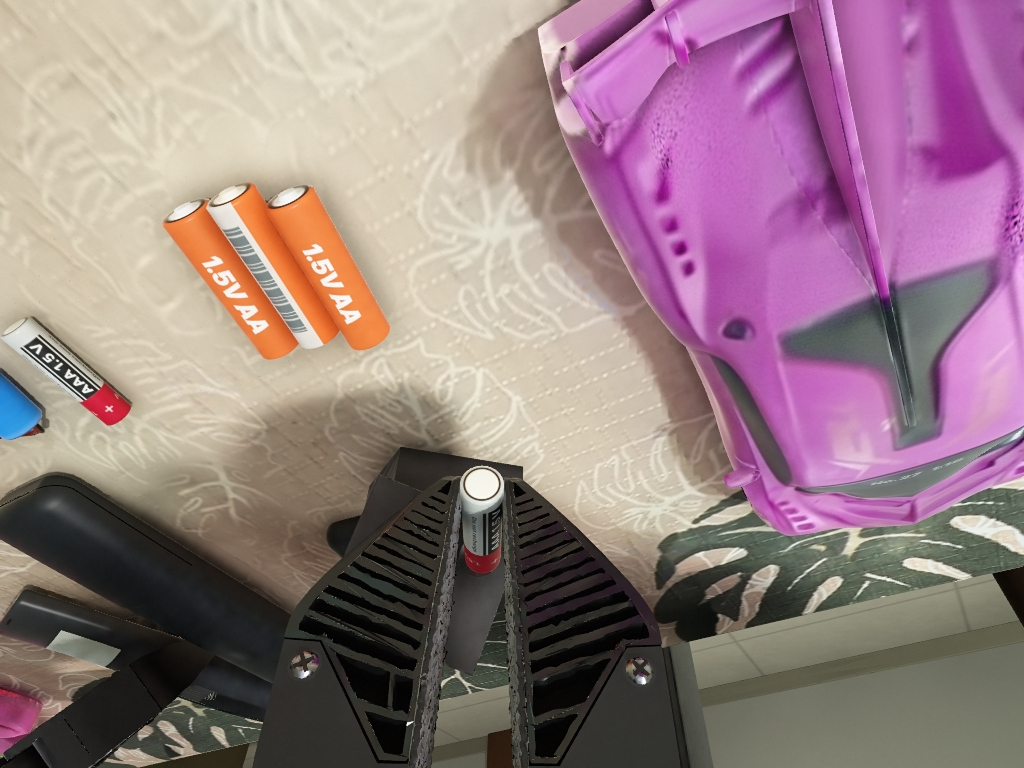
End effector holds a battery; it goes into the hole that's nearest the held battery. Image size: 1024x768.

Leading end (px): (482, 558)
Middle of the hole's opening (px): (478, 556)
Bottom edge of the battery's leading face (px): (482, 575)
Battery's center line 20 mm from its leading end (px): (482, 528)
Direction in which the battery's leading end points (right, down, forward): [-0.03, 0.61, 0.79]
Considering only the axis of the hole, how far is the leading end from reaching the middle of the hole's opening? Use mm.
Can't tell exactly from nearly end-on: probably 0 to 18 mm. A side view would help.
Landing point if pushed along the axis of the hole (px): (484, 555)
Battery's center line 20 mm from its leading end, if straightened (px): (480, 561)
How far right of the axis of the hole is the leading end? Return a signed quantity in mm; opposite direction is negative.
2
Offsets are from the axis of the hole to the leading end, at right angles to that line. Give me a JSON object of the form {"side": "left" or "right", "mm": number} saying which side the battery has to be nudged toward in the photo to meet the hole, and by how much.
{"side": "left", "mm": 2}
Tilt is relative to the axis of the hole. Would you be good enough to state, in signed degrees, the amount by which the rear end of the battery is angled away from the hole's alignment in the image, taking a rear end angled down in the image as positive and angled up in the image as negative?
-25°
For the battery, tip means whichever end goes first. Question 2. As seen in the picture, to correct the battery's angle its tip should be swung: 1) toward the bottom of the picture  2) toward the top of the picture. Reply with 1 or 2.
2
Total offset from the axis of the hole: 2 mm
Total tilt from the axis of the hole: 25 degrees
